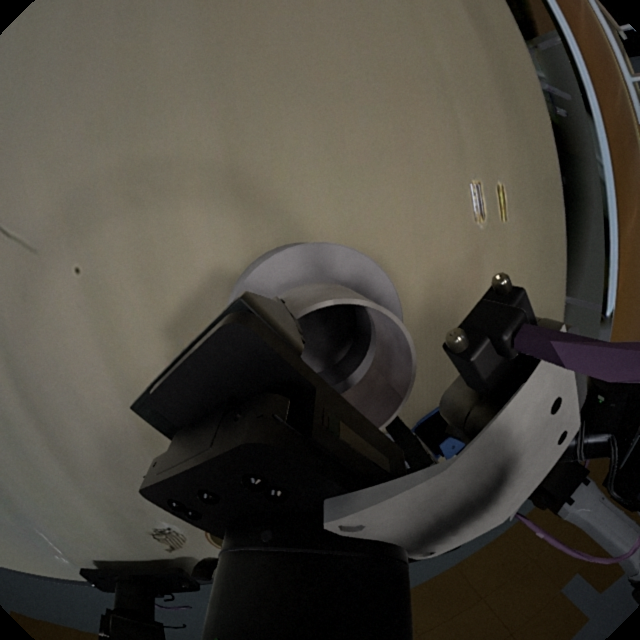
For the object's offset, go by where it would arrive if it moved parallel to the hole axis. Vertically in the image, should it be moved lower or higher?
Lower

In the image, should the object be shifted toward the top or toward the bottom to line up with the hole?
Toward the bottom

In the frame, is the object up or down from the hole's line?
It's up from the line in the frame.

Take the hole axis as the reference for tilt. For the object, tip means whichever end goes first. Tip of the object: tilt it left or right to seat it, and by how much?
Left by 4°

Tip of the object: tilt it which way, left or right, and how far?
4° to the left

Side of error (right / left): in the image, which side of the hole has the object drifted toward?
Left

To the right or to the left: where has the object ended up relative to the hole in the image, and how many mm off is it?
To the left, 11.6 mm
